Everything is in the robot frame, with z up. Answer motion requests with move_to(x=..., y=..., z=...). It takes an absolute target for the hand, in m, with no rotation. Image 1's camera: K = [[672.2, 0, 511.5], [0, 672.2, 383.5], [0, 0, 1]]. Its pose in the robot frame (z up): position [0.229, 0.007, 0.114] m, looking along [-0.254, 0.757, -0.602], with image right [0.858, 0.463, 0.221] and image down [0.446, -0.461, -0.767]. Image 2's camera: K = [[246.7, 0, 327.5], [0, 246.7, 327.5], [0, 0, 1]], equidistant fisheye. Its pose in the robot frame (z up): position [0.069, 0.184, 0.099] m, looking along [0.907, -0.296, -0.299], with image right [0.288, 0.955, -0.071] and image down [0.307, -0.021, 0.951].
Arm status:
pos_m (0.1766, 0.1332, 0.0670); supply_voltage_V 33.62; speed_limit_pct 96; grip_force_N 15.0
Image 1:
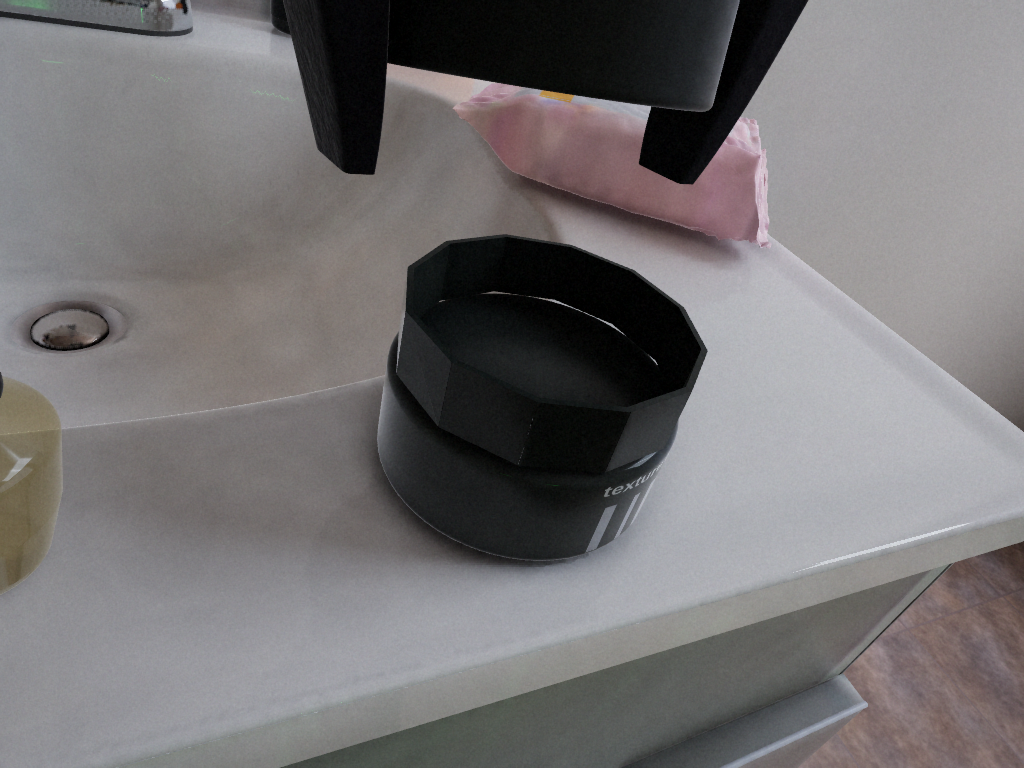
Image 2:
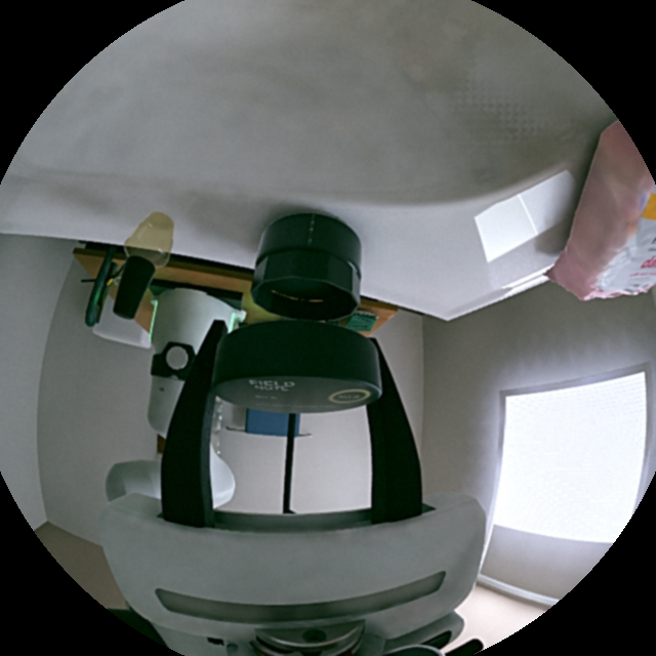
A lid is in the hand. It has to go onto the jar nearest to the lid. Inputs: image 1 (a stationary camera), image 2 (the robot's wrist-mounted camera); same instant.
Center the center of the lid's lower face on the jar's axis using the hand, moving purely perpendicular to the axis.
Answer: move_to(x=0.1998, y=0.1231, z=0.0670)
